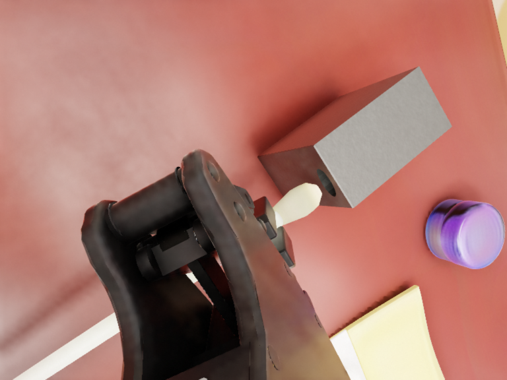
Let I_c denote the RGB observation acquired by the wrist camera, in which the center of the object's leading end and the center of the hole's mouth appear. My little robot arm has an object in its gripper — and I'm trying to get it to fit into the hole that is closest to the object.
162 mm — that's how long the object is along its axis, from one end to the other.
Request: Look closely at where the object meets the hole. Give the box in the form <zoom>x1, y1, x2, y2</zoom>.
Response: <zoom>270, 130, 370, 230</zoom>
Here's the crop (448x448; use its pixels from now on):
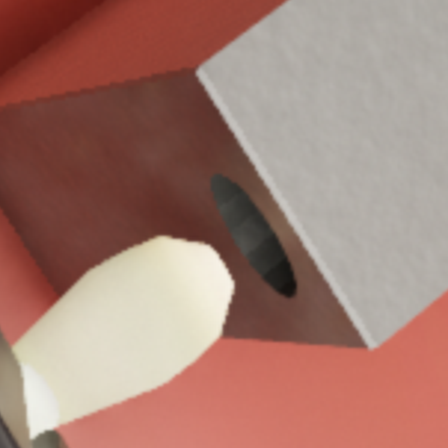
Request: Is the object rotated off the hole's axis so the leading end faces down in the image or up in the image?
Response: Down
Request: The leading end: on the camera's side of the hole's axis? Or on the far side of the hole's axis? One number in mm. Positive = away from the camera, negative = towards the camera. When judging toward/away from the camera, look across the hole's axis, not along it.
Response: 0.1
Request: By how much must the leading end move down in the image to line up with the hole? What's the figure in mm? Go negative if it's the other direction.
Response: -0.2
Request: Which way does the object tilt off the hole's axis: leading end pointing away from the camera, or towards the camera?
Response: Towards
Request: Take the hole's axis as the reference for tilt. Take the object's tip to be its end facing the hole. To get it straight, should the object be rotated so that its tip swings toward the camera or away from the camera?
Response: Away from the camera
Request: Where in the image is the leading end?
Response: (220, 266)
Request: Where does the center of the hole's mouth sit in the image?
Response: (253, 236)
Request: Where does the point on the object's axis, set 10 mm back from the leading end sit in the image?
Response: (115, 334)
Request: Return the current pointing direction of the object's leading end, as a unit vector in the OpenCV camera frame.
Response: [0.84, -0.54, 0.10]
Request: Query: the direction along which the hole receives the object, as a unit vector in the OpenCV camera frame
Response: [0.77, -0.58, 0.26]
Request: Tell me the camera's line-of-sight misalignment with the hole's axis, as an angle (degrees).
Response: 67°
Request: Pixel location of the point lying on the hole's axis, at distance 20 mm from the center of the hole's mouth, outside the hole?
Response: (64, 384)
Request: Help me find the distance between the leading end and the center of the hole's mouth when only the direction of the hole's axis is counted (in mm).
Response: 3.8 mm
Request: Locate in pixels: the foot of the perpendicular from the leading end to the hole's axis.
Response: (219, 263)
